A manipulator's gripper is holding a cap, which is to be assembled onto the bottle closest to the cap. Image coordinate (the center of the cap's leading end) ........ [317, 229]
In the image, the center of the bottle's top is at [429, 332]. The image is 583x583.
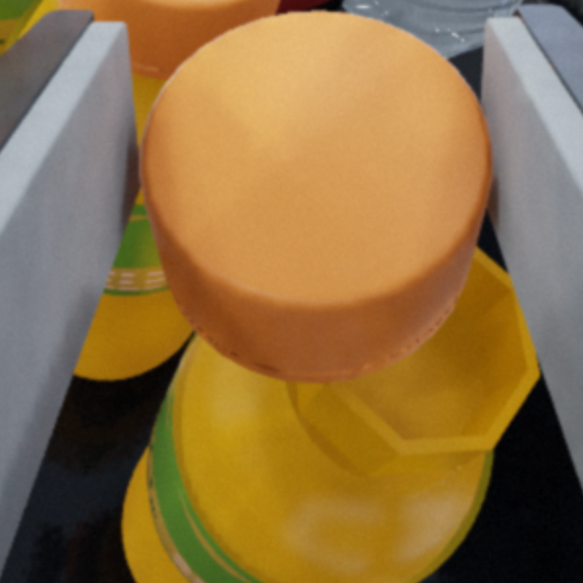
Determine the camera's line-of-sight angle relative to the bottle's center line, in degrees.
27°

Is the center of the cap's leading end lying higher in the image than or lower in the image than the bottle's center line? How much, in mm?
Higher, 7.0 mm

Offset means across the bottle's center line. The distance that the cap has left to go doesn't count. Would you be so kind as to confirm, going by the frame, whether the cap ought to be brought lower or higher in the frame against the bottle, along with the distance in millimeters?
Lower, 7.0 mm

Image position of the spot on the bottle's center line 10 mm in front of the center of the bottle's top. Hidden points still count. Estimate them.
[461, 303]

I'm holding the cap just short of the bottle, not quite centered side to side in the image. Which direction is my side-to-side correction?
Rightward.

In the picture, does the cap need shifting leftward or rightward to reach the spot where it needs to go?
It needs shifting rightward.

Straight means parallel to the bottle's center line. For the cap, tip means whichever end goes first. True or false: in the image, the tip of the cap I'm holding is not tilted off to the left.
True

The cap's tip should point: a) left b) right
a

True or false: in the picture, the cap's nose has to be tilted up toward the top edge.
True

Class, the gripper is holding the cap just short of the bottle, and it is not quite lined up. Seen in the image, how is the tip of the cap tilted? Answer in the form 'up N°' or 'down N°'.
down 4°

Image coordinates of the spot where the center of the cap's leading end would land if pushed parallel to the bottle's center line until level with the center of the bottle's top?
[299, 259]

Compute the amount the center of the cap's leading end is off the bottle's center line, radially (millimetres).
16.7 mm
